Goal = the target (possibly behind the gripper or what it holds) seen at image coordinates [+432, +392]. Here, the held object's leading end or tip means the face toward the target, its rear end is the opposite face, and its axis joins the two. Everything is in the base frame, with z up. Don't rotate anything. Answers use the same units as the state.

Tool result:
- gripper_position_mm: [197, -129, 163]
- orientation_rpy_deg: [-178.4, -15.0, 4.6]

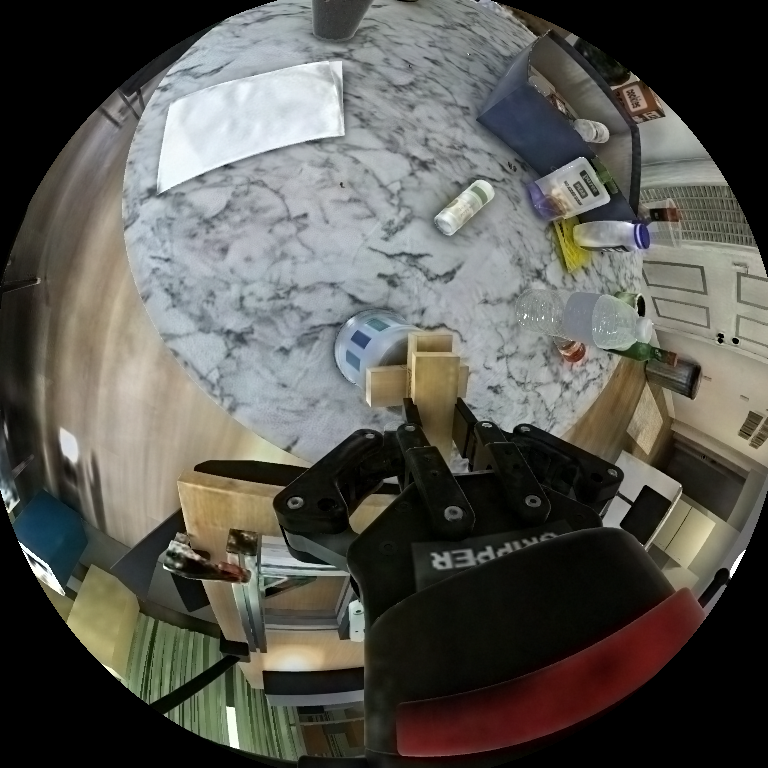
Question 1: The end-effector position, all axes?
[197, -129, 163]
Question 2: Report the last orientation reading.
[-178.4, -15.0, 4.6]
